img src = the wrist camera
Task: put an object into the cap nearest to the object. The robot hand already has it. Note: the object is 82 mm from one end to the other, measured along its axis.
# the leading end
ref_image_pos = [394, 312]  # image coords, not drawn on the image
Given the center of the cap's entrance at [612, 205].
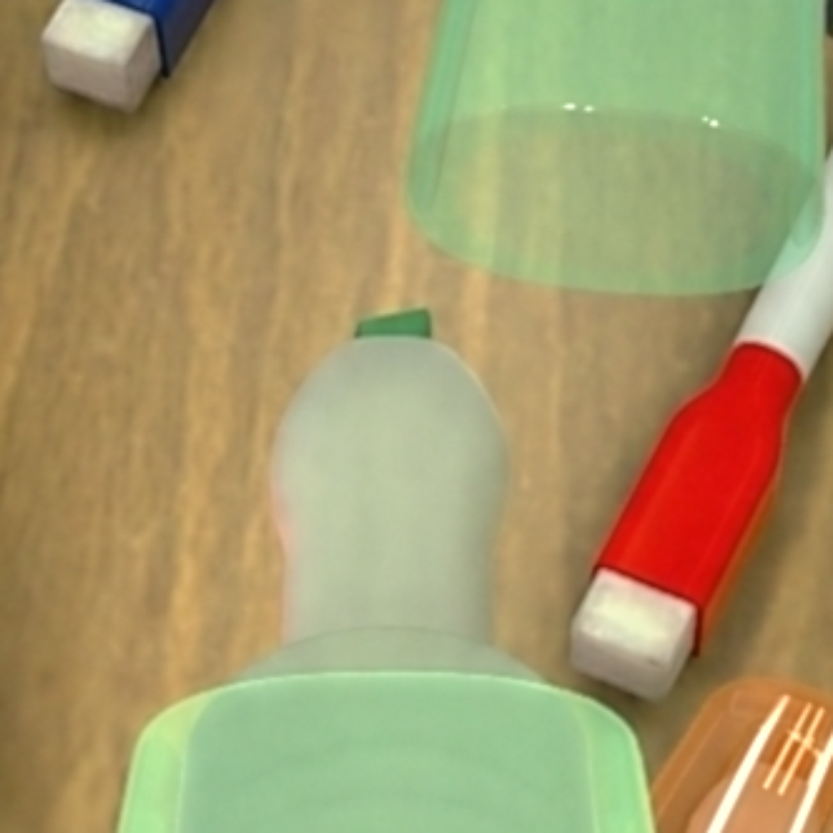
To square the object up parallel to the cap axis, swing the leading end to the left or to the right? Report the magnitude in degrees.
Right, 6.1 degrees

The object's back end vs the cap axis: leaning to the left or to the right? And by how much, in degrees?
Right, 6.1 degrees

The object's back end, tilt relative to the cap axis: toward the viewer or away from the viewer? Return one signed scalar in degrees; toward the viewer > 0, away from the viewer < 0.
4.0

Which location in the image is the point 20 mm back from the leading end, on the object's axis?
[390, 568]

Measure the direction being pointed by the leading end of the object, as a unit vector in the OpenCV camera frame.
[-0.02, -0.73, 0.69]

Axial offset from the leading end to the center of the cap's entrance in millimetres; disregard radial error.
10.7 mm

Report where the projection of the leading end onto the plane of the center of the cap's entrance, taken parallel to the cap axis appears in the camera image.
[416, 183]

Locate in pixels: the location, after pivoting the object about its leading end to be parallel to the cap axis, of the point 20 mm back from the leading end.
[348, 581]
